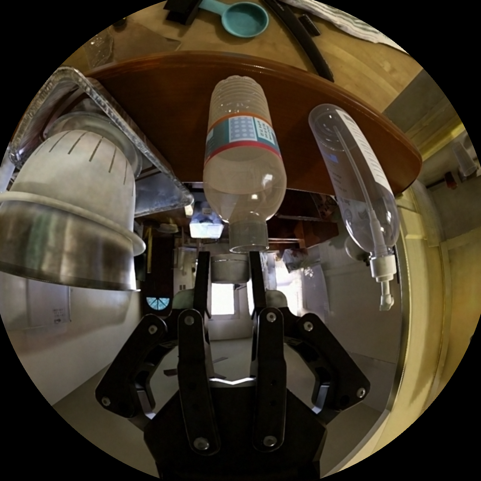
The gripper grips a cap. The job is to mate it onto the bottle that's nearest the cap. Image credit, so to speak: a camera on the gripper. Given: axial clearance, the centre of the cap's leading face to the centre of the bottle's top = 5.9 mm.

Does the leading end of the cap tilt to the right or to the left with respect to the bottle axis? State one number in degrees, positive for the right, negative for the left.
0
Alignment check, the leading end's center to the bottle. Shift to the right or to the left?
right
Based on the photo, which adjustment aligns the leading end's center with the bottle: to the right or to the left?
right
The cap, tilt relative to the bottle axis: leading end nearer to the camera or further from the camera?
further
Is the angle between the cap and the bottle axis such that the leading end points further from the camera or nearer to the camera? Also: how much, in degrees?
5° further
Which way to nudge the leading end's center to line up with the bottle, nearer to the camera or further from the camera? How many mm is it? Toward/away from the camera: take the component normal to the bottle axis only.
Hard to tell from this view: somewhere between 9.0 mm nearer and 4.0 mm further. I'd look again from closer, or from another side.
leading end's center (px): (229, 259)
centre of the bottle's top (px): (249, 249)
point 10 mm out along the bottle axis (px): (250, 264)
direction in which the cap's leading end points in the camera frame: [-0.04, -0.94, 0.34]
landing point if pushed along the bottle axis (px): (228, 250)
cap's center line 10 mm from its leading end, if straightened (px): (229, 274)
